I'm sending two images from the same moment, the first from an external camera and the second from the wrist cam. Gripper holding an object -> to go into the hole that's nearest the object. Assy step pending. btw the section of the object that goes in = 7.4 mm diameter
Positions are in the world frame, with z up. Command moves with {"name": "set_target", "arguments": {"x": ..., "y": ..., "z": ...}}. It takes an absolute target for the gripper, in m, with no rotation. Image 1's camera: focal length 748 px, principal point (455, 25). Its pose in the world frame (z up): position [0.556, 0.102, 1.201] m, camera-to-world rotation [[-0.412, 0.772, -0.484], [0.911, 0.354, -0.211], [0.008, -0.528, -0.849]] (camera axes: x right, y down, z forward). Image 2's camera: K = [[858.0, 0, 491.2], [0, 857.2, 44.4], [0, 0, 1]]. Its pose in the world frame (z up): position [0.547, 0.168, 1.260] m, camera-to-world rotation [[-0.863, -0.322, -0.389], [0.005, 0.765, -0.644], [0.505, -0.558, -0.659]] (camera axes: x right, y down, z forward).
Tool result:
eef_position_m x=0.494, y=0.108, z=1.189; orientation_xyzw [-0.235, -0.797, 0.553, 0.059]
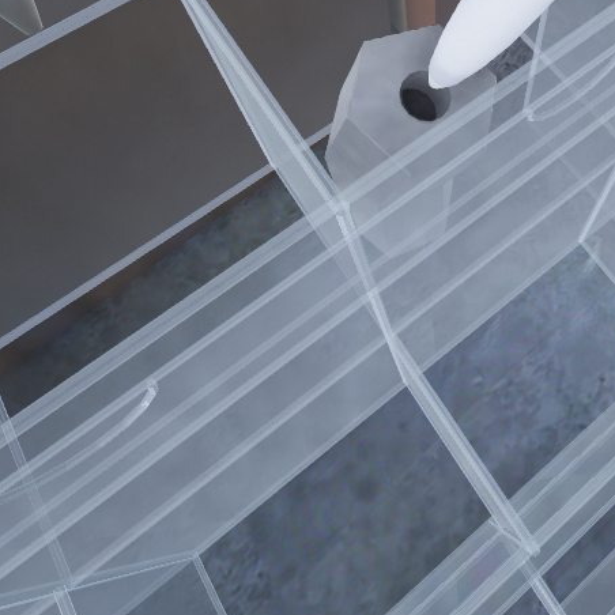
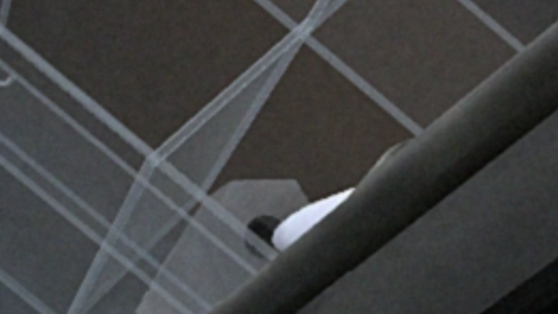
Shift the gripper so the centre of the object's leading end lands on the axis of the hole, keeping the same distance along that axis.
{"name": "set_target", "arguments": {"x": 0.497, "y": 0.108, "z": 1.189}}
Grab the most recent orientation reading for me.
[-0.235, -0.797, 0.553, 0.059]
